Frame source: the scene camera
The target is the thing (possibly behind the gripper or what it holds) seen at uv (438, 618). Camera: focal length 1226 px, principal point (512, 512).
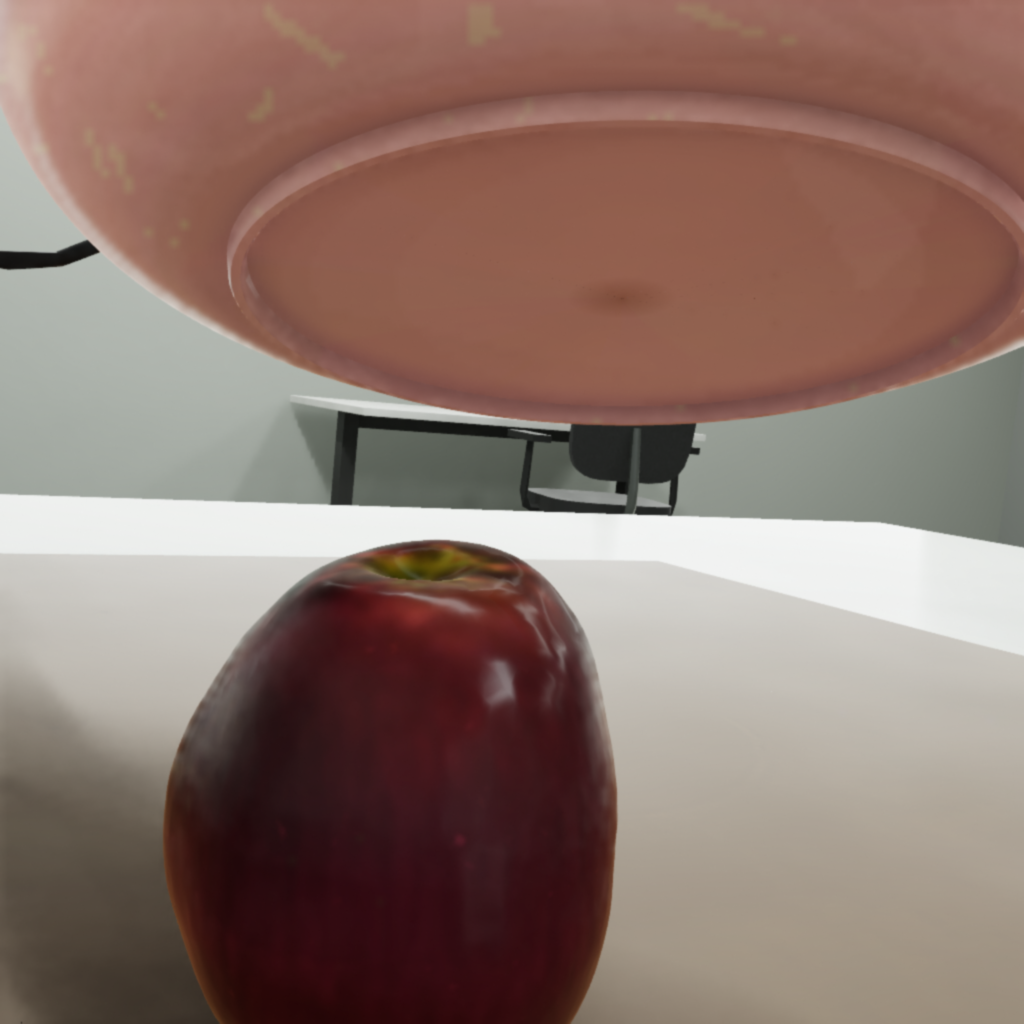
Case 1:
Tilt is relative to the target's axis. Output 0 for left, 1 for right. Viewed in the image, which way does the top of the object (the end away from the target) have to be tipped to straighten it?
1

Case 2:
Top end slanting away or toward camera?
away

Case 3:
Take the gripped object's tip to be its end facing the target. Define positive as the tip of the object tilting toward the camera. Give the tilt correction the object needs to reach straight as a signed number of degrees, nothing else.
-18

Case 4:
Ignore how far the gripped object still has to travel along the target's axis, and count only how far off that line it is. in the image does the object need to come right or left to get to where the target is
left

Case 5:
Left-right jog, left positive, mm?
25 mm

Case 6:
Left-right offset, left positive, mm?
-25 mm
